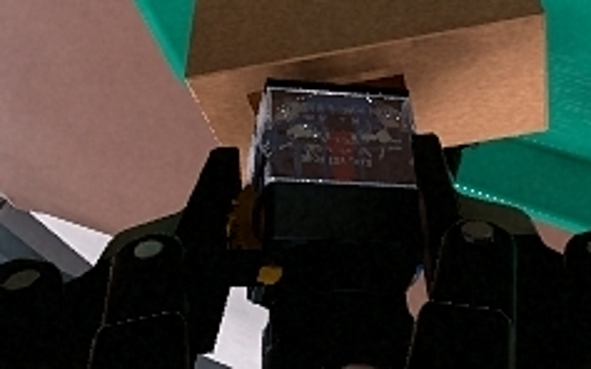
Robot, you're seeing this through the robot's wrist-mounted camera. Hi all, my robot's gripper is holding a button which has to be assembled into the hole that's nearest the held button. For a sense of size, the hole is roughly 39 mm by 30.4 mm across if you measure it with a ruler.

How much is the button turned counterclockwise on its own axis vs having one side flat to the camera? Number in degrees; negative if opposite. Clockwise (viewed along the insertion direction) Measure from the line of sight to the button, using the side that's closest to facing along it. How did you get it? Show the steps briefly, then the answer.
Across its leading end, its midline runs from (257, 114) to (393, 123)
Square to the camera, that would run from (257, 124) to (395, 114)
So it's rolled about 13° clockwise
Answer: -13

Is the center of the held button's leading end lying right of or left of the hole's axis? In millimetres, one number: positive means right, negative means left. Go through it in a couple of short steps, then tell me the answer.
Leading end at (326, 119), hole at (334, 115)
Gap along the axis ≈ 4.2 mm
Pushed straight in, it lands at (325, 104)
Its miss has a component of 8.2 px left
Scale that way ≈ 3.93 px/mm
Offset = 8.2 / 3.93 = 2.1 mm
Answer: -2.1

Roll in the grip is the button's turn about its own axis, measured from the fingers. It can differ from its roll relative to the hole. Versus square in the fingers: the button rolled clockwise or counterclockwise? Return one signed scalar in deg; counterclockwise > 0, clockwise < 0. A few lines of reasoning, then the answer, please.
Across its leading end, its midline runs from (257, 114) to (393, 123)
Square in the fingers, that would run from (257, 125) to (395, 112)
So it's rolled about 16° clockwise
Answer: -16

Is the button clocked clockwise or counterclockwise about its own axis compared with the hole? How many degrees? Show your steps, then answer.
Across its leading end, its midline runs from (257, 114) to (393, 123)
Matched to the hole, that would run from (259, 130) to (395, 107)
So it's rolled about 23° clockwise
Answer: Clockwise, 23 degrees

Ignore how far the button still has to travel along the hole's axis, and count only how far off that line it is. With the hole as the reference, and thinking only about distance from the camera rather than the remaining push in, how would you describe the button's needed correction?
Further from the camera

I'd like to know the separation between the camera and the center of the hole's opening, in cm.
18.6 cm

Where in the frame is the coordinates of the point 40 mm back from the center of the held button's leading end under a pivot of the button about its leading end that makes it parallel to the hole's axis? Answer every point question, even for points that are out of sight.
(337, 295)
